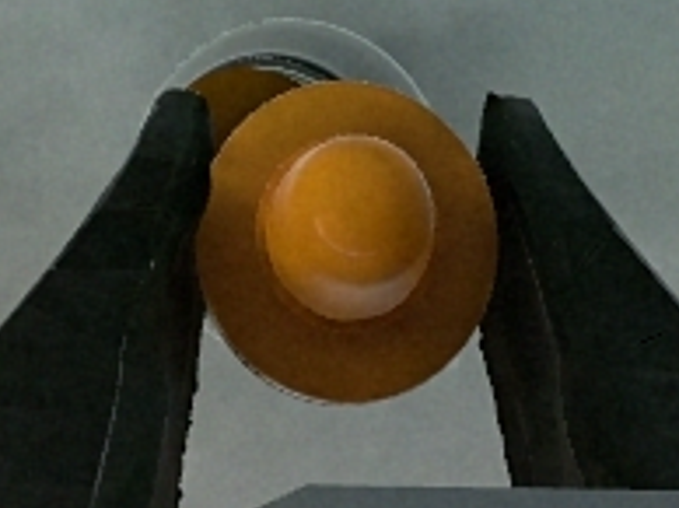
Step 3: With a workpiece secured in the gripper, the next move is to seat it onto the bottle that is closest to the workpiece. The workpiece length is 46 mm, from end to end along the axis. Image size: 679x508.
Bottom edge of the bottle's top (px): (242, 289)

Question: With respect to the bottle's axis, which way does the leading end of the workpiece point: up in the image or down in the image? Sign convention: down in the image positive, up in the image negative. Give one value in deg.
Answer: 5.6

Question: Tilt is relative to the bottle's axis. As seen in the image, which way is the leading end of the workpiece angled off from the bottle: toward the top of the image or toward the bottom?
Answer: bottom

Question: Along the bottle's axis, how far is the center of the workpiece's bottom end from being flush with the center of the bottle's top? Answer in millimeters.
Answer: Can't tell exactly when looking along the axis: roughly 5 to 22 mm. A look from the side would settle it.
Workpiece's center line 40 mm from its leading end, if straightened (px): (320, 266)
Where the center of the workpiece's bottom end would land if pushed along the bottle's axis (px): (341, 244)
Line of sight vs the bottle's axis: 6.4°

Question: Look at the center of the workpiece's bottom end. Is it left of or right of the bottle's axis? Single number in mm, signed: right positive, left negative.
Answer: 12

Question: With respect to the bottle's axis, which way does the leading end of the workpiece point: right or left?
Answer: Left

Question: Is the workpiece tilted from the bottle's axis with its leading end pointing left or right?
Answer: Left
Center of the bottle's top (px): (243, 174)
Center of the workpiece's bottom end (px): (339, 246)
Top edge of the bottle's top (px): (244, 65)

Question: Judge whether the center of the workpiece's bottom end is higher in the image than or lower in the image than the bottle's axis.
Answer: Lower

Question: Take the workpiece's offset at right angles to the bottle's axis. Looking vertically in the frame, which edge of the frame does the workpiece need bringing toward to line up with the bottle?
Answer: The top edge
